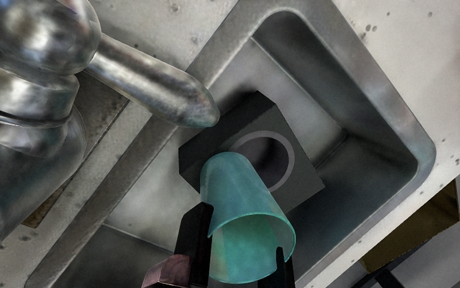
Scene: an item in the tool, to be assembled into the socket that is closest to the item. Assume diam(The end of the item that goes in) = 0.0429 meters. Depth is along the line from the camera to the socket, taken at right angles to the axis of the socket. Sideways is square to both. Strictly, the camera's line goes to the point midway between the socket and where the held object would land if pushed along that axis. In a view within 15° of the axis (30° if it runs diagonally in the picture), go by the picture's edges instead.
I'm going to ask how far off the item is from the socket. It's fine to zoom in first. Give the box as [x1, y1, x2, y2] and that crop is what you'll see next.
[110, 48, 350, 288]
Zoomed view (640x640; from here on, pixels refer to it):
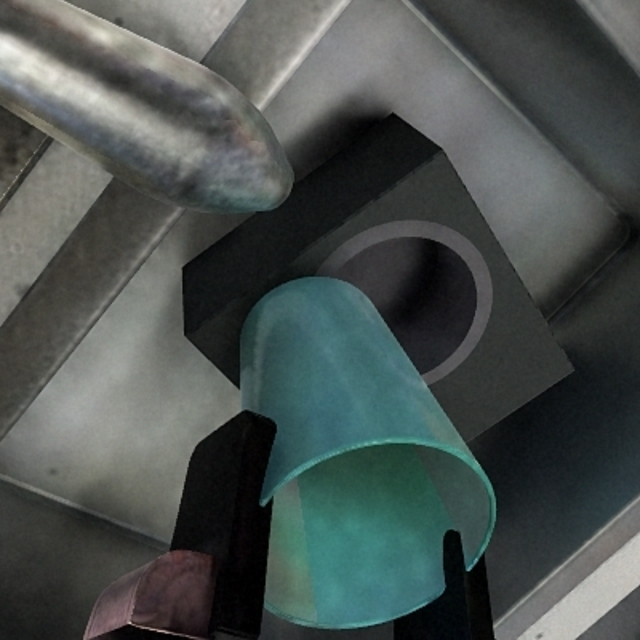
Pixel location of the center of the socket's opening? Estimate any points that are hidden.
(399, 313)
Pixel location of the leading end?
(310, 337)
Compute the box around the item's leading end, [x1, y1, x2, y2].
[239, 274, 378, 395]
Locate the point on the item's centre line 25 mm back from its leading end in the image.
(329, 396)
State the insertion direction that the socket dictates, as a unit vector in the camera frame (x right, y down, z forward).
[-0.21, -0.42, 0.88]
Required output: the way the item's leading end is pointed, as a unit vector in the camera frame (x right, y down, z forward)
[-0.19, -0.44, 0.88]
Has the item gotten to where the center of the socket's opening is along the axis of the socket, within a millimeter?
yes
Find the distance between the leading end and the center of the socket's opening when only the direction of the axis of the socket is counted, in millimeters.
0.5
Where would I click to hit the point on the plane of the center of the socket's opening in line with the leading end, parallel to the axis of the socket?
(310, 336)
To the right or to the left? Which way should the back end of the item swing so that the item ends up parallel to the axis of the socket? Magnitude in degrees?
1° right
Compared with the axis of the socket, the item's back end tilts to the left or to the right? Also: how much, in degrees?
1° left
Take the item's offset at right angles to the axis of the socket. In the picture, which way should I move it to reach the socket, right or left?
right
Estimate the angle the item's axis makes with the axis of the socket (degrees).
1
